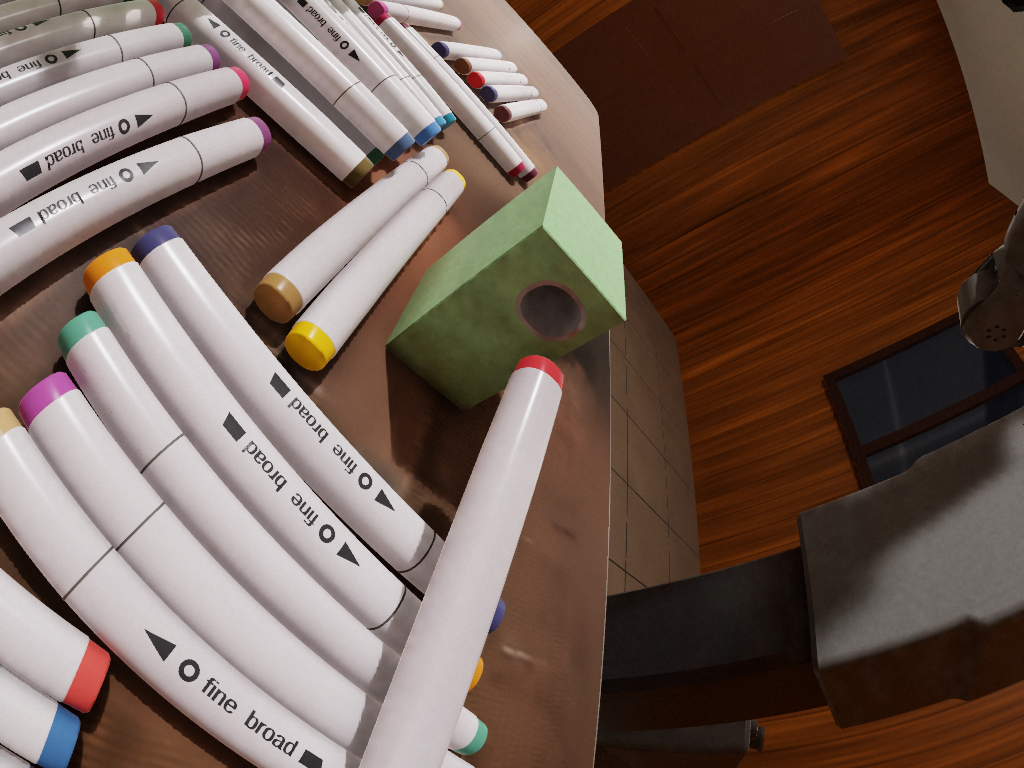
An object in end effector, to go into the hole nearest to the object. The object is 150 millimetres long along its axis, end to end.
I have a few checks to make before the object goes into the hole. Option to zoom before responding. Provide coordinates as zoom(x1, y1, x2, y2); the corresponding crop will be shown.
zoom(380, 160, 710, 490)
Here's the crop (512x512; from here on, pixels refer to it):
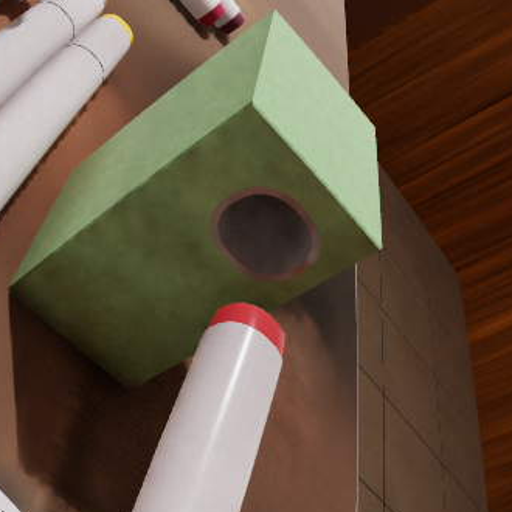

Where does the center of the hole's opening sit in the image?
[265, 235]

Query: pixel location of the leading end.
[250, 326]

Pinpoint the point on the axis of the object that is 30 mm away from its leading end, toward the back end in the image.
[203, 464]

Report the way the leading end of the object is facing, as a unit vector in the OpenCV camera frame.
[0.29, -0.77, 0.57]

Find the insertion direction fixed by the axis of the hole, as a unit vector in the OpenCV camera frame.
[0.15, -0.69, 0.71]

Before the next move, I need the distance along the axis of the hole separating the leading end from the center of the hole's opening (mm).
18.4 mm

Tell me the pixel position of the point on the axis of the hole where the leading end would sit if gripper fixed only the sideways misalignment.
[255, 295]

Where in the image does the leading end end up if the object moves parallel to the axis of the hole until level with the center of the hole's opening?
[260, 266]

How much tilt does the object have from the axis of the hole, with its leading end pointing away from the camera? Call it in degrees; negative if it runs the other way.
-10

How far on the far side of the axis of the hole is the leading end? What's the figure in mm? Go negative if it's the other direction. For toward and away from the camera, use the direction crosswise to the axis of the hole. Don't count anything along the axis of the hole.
7.8

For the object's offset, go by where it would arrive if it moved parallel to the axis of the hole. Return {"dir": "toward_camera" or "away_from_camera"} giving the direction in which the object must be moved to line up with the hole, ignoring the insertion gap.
{"dir": "toward_camera"}

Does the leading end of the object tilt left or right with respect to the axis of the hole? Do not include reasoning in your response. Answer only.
right

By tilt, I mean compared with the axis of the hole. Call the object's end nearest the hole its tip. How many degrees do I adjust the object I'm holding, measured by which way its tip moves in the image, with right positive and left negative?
-7°
